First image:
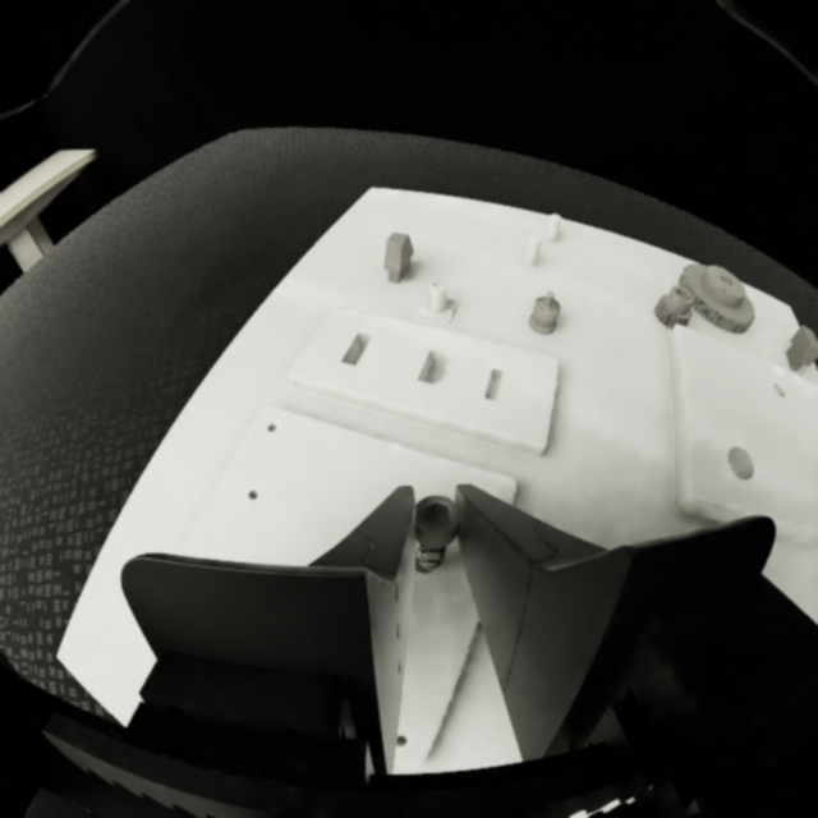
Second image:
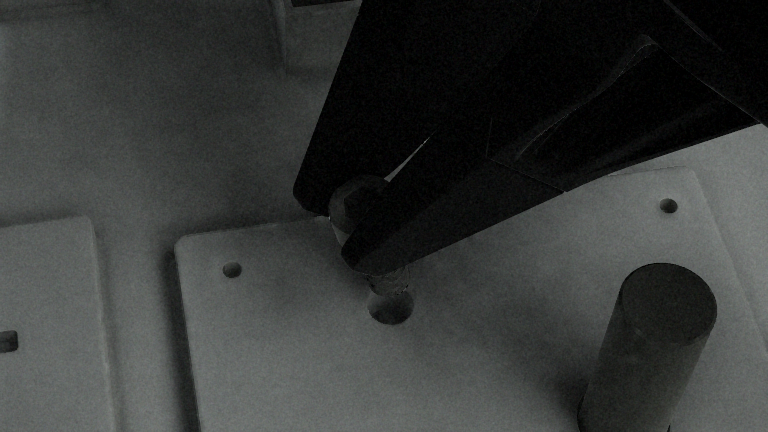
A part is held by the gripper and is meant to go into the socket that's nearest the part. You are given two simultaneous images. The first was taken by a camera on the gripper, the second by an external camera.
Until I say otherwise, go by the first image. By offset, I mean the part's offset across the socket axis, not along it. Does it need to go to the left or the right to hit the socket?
left

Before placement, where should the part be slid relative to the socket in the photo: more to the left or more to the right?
It should be slid more to the left.

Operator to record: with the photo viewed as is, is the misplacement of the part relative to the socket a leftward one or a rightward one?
Rightward

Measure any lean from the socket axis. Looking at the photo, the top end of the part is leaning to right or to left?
right

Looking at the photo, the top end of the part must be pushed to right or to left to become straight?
left

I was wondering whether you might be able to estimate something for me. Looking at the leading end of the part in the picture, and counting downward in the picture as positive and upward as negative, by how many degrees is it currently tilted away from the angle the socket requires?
+12.5°
